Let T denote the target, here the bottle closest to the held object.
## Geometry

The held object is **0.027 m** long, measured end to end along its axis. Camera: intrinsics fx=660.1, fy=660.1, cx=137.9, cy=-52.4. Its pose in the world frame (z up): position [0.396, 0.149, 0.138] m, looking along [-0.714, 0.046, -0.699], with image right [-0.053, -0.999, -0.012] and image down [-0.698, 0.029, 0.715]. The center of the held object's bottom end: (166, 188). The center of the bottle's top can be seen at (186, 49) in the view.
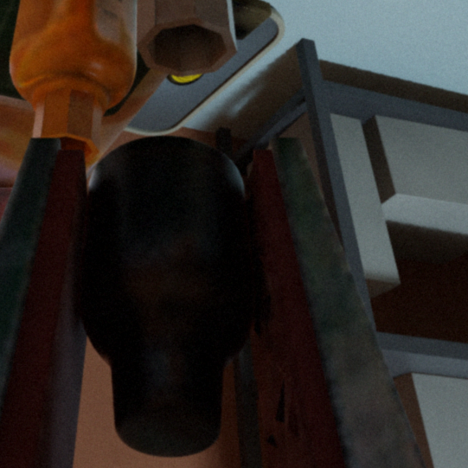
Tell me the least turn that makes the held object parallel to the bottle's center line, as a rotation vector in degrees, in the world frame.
[1, -15, 0]
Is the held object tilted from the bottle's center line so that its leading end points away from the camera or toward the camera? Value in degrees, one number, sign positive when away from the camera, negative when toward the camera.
+15
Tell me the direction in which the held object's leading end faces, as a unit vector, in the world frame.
[-0.27, -0.01, -0.96]
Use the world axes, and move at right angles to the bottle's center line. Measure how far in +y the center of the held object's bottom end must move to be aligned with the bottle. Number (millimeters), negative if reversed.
-3.4
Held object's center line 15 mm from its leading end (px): (166, 304)
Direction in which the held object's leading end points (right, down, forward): [0.03, -0.50, 0.86]
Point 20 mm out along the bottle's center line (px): (193, 179)
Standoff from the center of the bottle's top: 21.1 mm
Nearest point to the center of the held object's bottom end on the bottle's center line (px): (193, 187)
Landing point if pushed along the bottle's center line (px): (163, 50)
